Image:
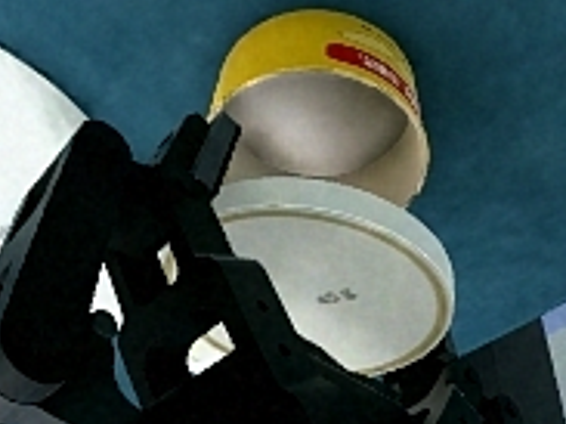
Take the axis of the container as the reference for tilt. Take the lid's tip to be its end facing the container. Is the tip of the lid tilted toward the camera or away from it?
toward
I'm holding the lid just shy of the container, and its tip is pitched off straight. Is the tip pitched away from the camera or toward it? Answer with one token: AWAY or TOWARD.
TOWARD
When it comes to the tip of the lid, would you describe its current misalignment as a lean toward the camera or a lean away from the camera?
Toward
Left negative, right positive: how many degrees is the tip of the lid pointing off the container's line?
6°
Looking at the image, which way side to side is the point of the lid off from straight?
Right
